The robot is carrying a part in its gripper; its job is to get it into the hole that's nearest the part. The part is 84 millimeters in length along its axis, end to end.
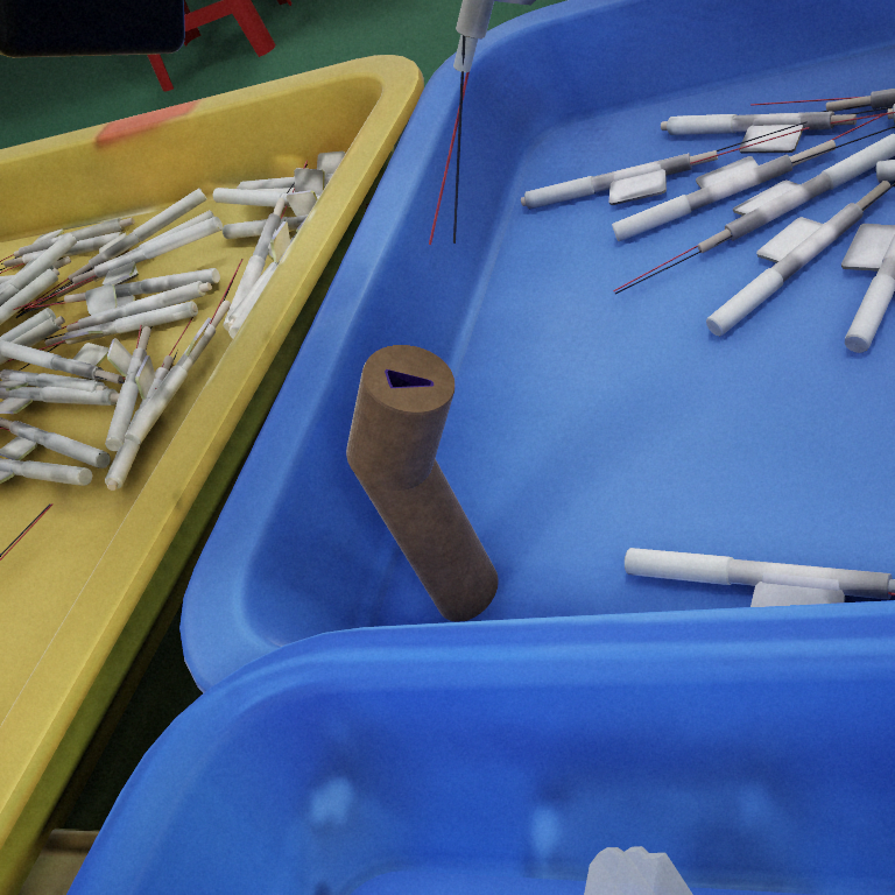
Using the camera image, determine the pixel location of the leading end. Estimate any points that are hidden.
(441, 245)
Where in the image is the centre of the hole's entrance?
(409, 377)
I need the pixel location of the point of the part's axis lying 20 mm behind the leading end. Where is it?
(473, 122)
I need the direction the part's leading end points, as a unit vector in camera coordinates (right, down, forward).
[-0.23, 0.79, 0.57]
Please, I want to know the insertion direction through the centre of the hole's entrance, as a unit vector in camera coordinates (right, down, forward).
[-0.19, 0.64, 0.74]
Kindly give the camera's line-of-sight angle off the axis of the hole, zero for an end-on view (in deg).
45.2
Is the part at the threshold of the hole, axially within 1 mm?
No
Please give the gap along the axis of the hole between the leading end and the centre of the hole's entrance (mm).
27
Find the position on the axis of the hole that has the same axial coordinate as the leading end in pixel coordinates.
(439, 256)
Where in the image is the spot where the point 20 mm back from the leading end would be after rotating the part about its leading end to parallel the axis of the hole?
(468, 135)
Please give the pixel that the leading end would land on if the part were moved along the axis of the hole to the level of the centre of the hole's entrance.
(412, 365)
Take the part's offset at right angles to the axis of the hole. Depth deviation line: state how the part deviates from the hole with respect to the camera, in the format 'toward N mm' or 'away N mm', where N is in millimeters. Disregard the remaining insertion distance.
away 3 mm
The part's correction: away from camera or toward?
Toward the camera.
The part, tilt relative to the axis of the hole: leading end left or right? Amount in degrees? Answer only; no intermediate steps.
0.7 degrees left
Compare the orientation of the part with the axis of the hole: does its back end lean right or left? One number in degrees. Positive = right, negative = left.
0.7
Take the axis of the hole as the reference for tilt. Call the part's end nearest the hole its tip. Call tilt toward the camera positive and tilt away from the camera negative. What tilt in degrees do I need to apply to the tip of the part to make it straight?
-12.8°
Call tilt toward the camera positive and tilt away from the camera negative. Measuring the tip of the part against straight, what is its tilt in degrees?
+12.8°
